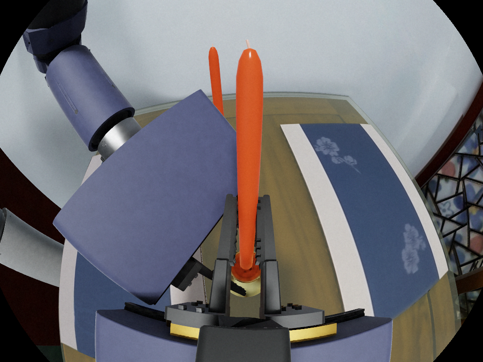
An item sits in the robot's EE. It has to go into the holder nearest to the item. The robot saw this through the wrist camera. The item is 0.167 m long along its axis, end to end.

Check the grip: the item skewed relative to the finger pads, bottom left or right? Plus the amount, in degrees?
0°
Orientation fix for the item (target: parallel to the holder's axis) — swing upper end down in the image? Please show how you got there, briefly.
Bottom at (246, 264)
50 mm back along its center line: (247, 237)
If it were straight, that would be at (247, 252)
The difference has a component of 16.2 px up in the image
At about 1.35 px/mm, that's 16.2 / 1.35 = 12.0 mm
Its upper end leans asin(12.0 / 50) = 14° that way, so its bottom points down in the image
Final answer: yes
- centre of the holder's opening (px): (246, 266)
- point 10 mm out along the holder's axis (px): (246, 264)
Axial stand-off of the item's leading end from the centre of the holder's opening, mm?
Can't tell exactly from nearly end-on: about 0 to 18 mm. A side view would settle it.
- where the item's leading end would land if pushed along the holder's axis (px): (246, 266)
